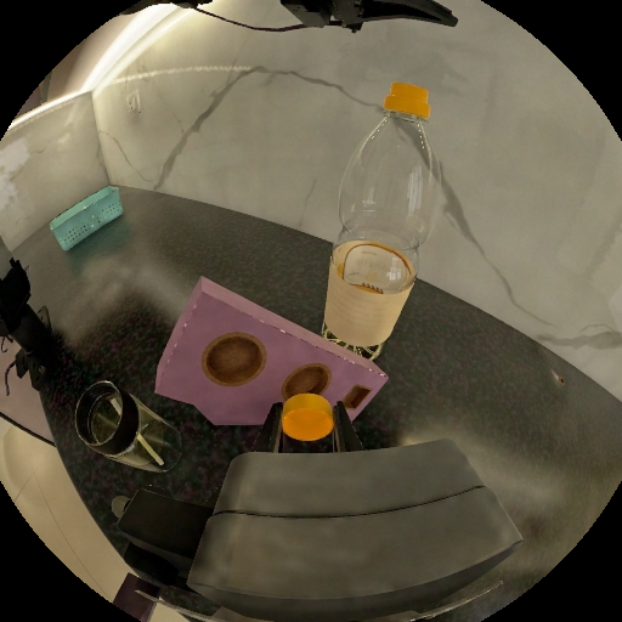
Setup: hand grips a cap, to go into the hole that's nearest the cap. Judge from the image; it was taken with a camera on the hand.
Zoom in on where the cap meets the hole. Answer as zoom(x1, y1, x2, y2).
zoom(230, 340, 360, 470)
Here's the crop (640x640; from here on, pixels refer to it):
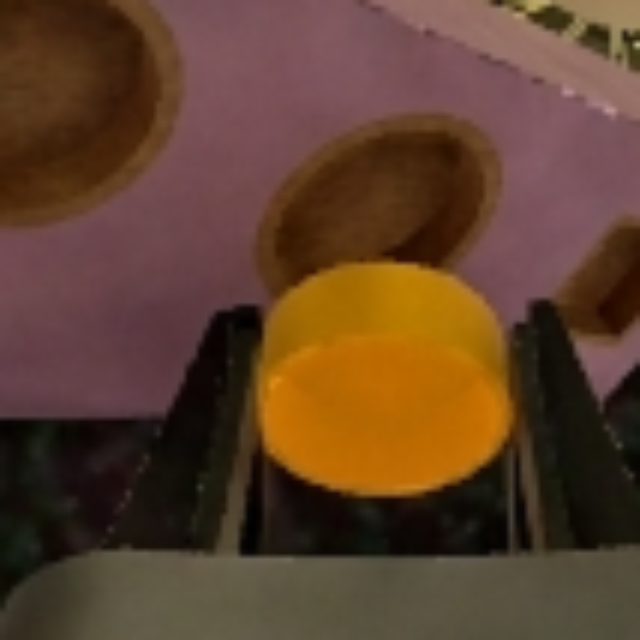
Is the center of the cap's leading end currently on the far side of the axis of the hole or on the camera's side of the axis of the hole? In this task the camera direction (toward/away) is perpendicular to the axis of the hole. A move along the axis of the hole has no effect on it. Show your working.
Leading end at (382, 342), hole at (382, 221)
Gap along the axis ≈ 20.1 mm
Pushed straight in, it lands at (320, 235)
Its miss has a component of 19.4 px towards the camera
Scale that way ≈ 4.91 px/mm
Offset = 19.4 / 4.91 = 4.0 mm
So: Camera's side
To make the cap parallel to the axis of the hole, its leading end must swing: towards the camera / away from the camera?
Towards
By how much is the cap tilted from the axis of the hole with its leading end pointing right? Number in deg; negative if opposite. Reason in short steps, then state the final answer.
Leading end at (382, 342)
10 mm back along its center line: (381, 404)
If it were straight, that would be at (418, 402)
The difference has a component of 32.0 px left
At about 8.72 px/mm, that's 32.0 / 8.72 = 3.7 mm
Its rear end leans asin(3.7 / 10) = 22° that way, so its leading end points right
So: 22
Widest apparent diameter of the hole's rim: 228 px
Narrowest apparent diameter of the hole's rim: 148 px
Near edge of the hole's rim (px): (343, 152)
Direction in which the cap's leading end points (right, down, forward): [0.00, -0.39, 0.92]
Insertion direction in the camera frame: [-0.42, -0.42, 0.81]
